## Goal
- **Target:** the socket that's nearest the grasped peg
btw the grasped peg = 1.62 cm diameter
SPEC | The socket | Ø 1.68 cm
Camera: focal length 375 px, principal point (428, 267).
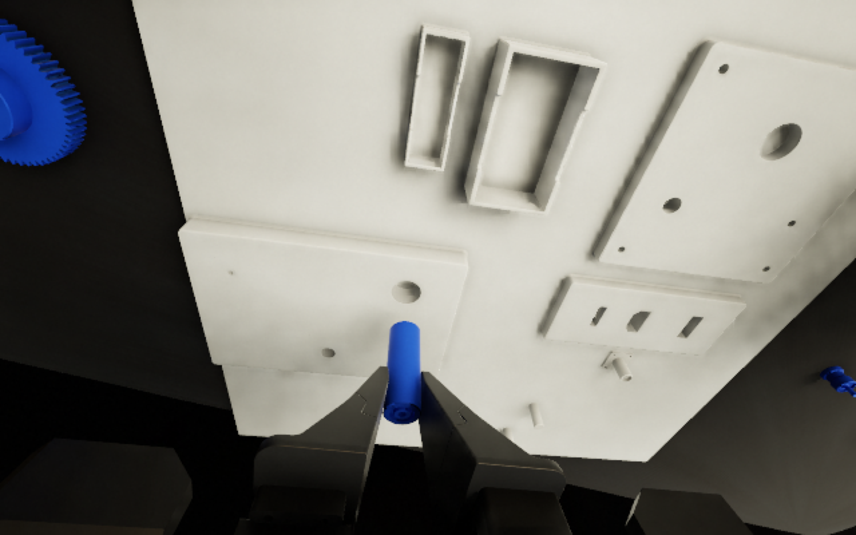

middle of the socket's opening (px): (406, 292)
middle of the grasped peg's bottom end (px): (404, 331)
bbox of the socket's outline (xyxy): [391, 281, 420, 303]
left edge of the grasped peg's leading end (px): (389, 331)
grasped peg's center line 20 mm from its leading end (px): (403, 361)
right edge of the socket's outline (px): (420, 293)
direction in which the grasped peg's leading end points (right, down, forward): [-0.03, -0.58, 0.81]
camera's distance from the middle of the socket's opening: 21.6 cm
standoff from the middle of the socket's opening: 24.9 mm
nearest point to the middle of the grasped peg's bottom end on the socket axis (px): (404, 323)
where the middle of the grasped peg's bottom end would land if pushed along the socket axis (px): (406, 300)
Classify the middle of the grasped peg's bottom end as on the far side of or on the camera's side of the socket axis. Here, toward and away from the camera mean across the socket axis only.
far side
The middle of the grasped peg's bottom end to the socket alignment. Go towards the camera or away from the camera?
towards
